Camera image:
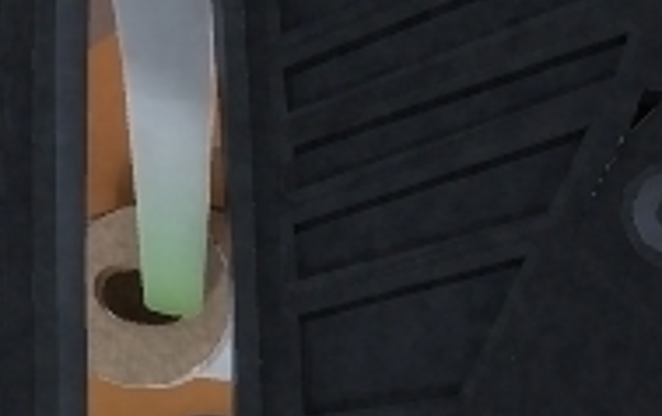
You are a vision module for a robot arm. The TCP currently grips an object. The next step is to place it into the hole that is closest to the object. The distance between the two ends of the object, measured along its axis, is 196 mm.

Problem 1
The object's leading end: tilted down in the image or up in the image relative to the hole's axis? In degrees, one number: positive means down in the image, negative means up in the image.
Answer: 7.9
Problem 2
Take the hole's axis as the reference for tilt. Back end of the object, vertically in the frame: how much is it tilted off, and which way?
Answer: 7.9°, up
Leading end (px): (173, 306)
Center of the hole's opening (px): (142, 295)
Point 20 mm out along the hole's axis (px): (131, 288)
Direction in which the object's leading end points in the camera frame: [-0.04, 0.41, 0.91]
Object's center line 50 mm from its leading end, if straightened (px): (149, 290)
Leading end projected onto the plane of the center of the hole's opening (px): (173, 307)
